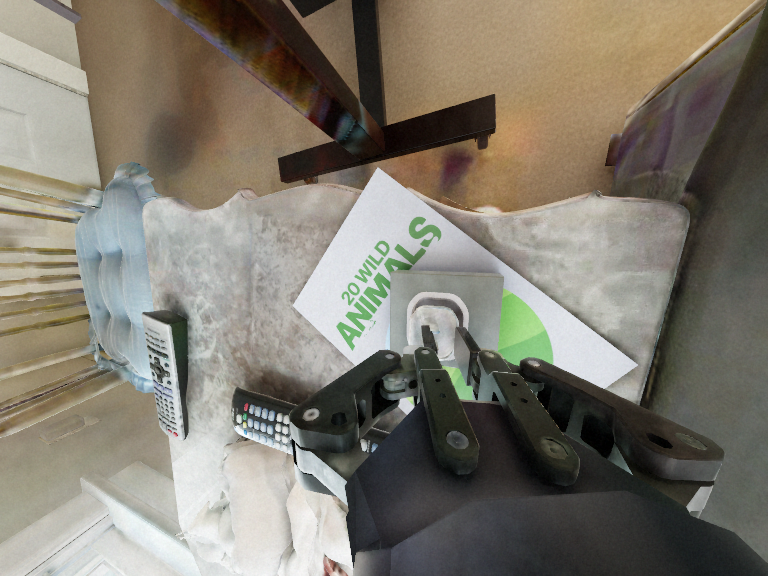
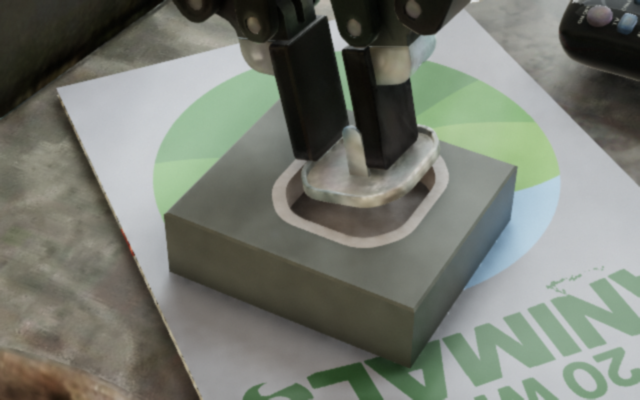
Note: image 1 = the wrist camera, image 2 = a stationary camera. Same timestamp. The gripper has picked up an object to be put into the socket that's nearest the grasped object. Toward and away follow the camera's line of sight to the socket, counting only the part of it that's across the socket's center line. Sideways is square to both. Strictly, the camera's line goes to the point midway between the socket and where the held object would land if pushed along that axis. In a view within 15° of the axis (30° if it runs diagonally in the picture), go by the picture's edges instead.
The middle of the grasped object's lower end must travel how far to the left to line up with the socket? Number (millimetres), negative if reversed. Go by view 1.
-0.4
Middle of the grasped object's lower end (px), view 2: [371, 167]

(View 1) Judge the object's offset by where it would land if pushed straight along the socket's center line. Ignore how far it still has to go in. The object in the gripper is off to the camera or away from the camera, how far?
Away from the camera, 3.6 mm.

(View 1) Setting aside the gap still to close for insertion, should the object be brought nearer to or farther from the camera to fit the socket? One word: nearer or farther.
nearer
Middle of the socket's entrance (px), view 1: [436, 326]
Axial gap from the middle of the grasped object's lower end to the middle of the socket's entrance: 4.5 mm
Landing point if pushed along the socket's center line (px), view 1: [433, 330]
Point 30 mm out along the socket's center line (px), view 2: [363, 97]
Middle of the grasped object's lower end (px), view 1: [432, 332]
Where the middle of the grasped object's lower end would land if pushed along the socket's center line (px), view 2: [371, 179]
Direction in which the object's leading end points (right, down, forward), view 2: [0.18, 0.83, 0.53]
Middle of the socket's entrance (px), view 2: [361, 183]
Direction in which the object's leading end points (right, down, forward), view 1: [0.12, -0.19, 0.98]

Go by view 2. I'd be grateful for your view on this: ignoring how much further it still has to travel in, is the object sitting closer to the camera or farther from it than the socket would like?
farther

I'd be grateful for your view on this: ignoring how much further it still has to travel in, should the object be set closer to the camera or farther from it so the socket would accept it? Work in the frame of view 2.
closer
